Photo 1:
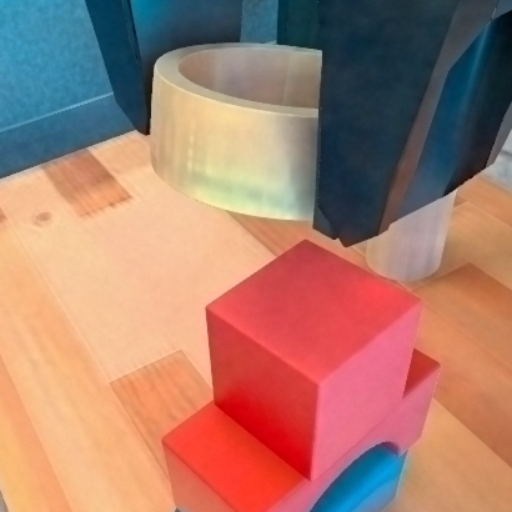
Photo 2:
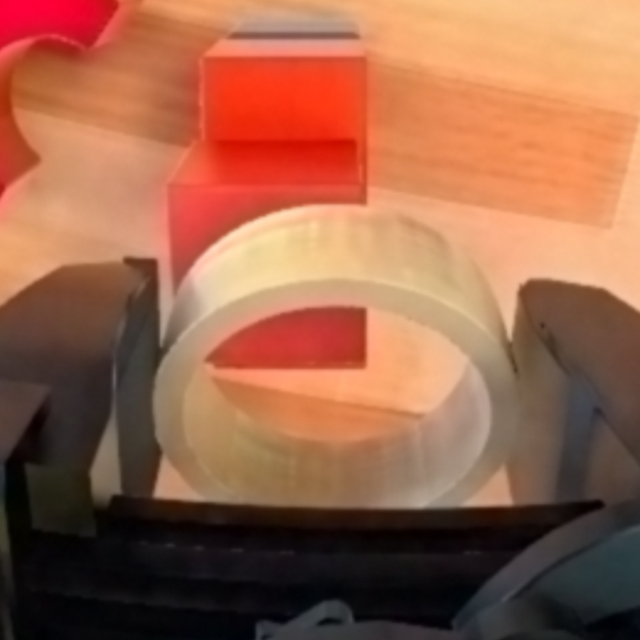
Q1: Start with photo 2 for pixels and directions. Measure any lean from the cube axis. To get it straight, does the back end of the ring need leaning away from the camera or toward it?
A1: Toward the camera

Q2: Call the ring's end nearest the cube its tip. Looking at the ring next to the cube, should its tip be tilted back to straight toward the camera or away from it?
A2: Its tip should be tilted back away from the camera.

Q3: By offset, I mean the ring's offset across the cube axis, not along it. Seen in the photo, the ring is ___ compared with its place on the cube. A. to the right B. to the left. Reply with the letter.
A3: A

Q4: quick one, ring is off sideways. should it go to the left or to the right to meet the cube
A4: to the left

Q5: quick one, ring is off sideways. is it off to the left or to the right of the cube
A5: to the right

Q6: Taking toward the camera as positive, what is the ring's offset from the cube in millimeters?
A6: 1.3 mm
